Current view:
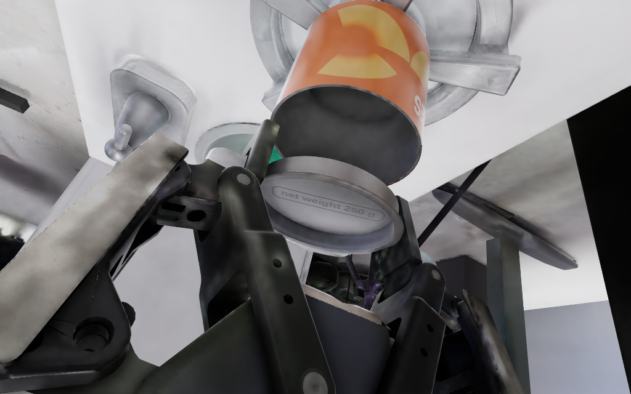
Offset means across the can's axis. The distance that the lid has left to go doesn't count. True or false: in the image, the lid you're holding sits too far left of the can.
True
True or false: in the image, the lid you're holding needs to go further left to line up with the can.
False
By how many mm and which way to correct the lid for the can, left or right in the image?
0.8 mm right
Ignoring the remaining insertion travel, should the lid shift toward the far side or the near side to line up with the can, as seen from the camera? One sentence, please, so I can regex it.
It should shift toward the near side.
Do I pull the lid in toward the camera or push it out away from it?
Pull it in toward the camera, 12.8 mm.
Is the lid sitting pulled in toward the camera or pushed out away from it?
Pushed out away from the camera, 12.8 mm.
